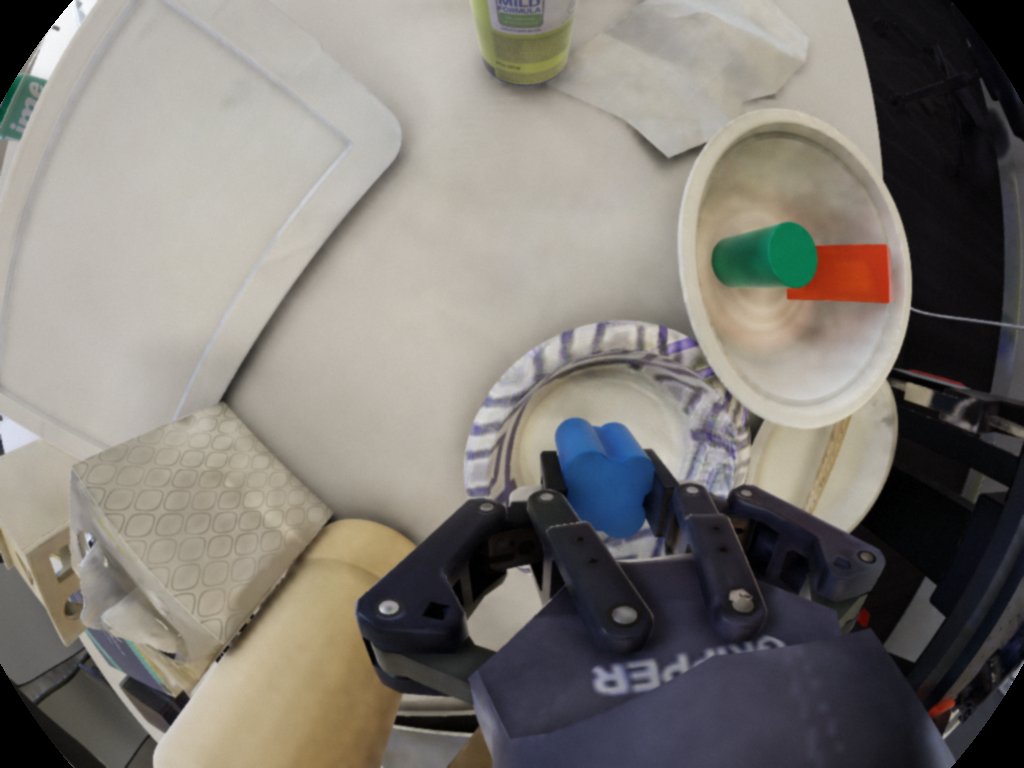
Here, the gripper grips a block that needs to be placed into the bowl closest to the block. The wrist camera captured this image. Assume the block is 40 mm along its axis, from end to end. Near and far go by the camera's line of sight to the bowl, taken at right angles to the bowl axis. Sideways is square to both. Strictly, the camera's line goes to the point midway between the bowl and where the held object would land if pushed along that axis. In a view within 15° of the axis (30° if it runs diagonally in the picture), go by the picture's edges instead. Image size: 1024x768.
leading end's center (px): (590, 456)
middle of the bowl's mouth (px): (619, 481)
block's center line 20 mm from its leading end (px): (597, 475)
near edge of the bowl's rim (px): (568, 363)
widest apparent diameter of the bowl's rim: 252 px
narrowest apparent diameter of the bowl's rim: 222 px
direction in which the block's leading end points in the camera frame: [0.02, -0.22, 0.98]
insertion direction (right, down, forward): [0.04, -0.21, 0.98]
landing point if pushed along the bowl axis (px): (589, 455)
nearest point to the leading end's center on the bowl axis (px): (620, 482)
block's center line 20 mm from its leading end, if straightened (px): (597, 474)
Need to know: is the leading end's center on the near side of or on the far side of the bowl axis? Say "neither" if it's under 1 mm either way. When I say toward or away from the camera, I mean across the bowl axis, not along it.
near side
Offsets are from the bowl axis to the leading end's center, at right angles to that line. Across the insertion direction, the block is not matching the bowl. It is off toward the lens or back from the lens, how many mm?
Toward the lens, 20 mm.
